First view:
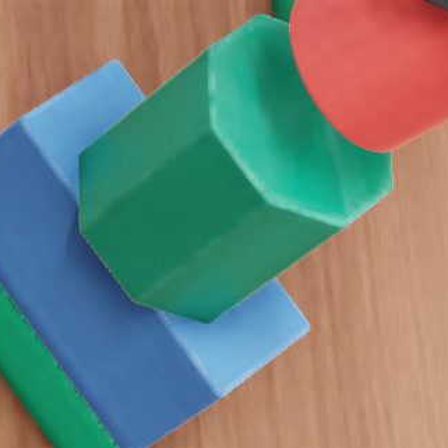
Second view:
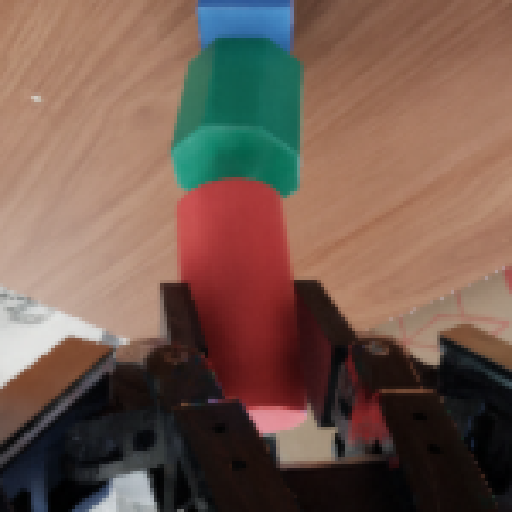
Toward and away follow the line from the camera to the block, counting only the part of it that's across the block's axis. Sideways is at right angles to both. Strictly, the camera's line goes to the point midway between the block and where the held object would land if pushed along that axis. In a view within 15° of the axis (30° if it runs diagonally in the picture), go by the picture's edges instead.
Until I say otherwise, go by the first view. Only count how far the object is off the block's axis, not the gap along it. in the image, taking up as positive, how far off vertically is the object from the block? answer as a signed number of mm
+2 mm
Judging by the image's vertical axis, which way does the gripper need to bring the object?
Down
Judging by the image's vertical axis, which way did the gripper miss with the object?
Up
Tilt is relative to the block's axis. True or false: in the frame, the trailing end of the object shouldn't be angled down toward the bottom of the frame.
True
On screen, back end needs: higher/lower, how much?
Higher, 7°
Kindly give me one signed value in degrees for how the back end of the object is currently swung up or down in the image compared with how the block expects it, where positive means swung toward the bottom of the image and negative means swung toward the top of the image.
+7°
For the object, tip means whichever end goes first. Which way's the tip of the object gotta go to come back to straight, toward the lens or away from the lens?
Away
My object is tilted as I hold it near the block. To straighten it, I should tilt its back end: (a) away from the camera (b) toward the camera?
b
